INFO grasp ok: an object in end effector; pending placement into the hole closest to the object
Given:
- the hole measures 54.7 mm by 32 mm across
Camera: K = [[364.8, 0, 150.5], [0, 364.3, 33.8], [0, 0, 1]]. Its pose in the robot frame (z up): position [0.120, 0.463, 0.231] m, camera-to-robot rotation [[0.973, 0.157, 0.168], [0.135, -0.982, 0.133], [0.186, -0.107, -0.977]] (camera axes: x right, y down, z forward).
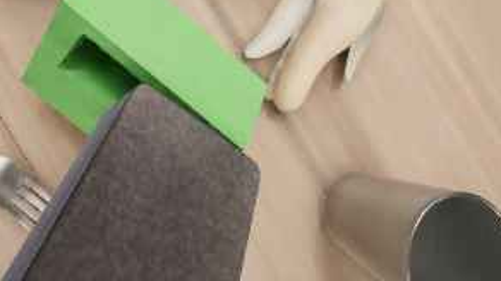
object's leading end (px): (182, 134)
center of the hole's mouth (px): (124, 97)
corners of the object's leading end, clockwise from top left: (112, 107), (147, 78), (261, 163), (211, 179)
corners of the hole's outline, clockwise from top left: (82, 32), (201, 130), (158, 150), (57, 68)
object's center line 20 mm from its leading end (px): (161, 186)
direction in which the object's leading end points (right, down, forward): [0.39, -0.64, 0.66]
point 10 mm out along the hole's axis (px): (110, 116)
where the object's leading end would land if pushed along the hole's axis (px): (188, 123)
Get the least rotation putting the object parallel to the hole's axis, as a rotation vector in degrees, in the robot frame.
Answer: [1, -2, -3]
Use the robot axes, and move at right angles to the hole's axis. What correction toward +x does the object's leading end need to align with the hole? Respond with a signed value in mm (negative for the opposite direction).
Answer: -22.6
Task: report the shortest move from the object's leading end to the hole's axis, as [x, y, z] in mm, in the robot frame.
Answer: [-22.6, 5.7, -12.5]
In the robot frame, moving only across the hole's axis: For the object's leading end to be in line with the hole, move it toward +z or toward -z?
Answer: -z
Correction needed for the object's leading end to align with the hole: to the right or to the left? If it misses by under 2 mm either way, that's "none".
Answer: left
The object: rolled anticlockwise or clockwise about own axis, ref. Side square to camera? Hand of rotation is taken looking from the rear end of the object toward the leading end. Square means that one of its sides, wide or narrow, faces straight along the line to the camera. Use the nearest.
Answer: clockwise
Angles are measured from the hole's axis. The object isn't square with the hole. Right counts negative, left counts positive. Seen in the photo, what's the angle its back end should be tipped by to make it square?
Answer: 4.1°
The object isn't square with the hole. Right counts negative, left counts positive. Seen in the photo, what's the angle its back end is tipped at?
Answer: -4.1°
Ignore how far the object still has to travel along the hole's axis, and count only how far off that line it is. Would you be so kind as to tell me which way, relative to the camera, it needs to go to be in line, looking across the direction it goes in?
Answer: Away from the camera
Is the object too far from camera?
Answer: No
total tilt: 4.2 degrees
